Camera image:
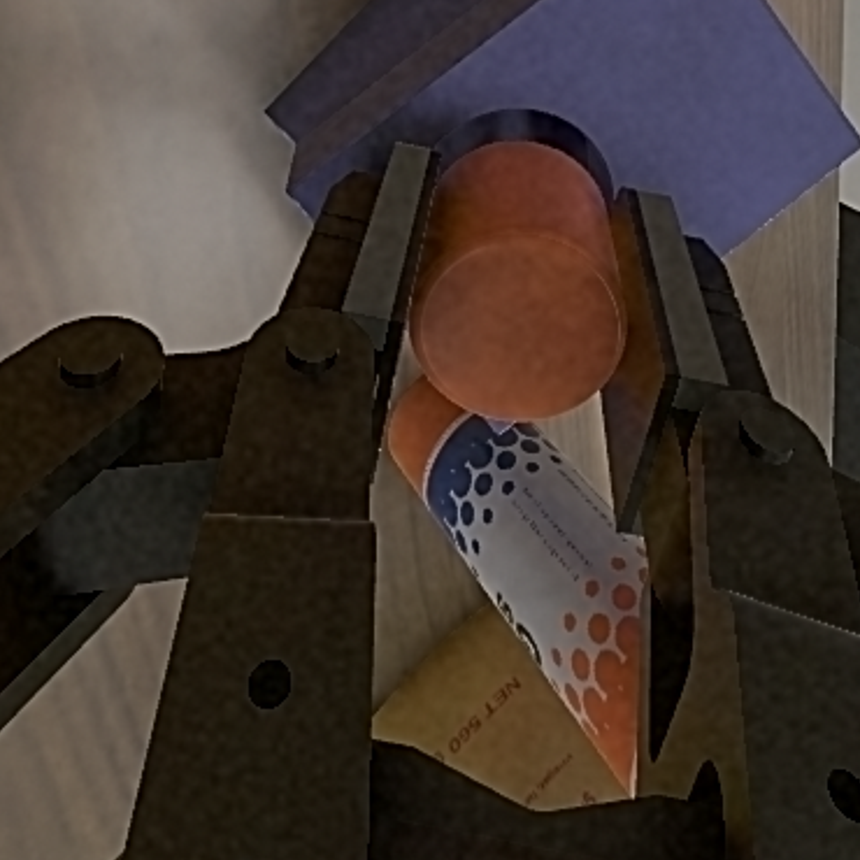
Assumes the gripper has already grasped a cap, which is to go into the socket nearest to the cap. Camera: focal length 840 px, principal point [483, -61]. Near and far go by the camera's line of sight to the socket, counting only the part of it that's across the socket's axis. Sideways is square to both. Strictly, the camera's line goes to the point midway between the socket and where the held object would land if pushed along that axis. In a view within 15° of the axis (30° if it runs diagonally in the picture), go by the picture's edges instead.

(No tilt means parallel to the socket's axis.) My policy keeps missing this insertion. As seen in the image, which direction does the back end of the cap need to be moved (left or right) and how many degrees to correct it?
Right, 11 degrees

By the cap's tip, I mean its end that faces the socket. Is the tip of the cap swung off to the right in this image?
Yes.
